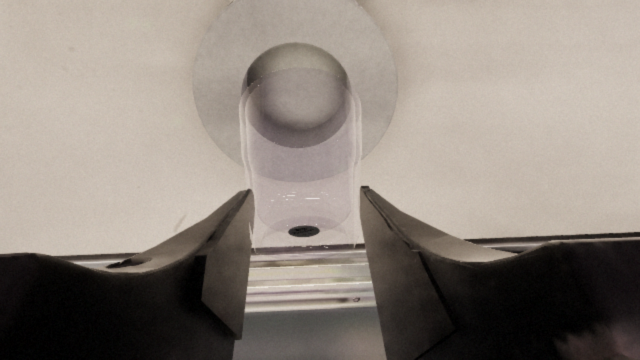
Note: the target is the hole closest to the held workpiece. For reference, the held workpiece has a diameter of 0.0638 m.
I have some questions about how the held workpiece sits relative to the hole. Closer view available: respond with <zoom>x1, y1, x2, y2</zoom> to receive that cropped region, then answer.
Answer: <zoom>120, 0, 470, 350</zoom>
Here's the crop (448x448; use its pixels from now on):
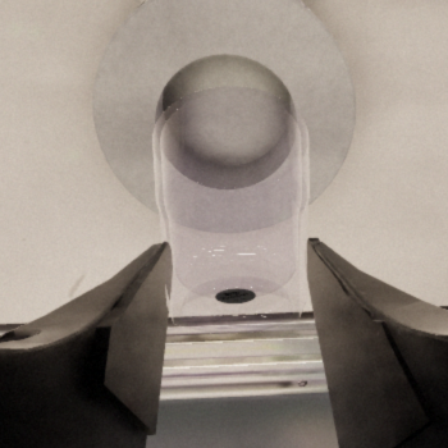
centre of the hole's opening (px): (226, 128)
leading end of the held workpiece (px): (231, 146)
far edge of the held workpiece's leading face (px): (230, 191)
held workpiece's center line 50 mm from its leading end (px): (235, 254)
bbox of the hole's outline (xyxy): [155, 54, 296, 189]
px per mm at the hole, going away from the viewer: 2.1
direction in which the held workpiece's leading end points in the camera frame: [-0.06, -0.86, 0.50]
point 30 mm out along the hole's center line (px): (226, 156)
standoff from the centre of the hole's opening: 23.7 mm
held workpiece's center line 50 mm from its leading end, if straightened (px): (232, 211)
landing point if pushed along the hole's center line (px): (231, 125)
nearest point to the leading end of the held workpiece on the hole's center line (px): (226, 150)
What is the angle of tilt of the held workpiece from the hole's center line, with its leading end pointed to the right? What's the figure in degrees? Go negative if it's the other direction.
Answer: -1
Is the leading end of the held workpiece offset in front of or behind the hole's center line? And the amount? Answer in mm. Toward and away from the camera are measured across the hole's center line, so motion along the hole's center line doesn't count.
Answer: in front, 1.6 mm
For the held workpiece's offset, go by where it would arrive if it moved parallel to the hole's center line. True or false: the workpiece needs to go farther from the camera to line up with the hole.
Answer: True
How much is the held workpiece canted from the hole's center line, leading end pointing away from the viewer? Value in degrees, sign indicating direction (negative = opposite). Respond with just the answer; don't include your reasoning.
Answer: -25
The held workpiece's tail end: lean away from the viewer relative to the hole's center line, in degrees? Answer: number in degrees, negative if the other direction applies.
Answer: 25
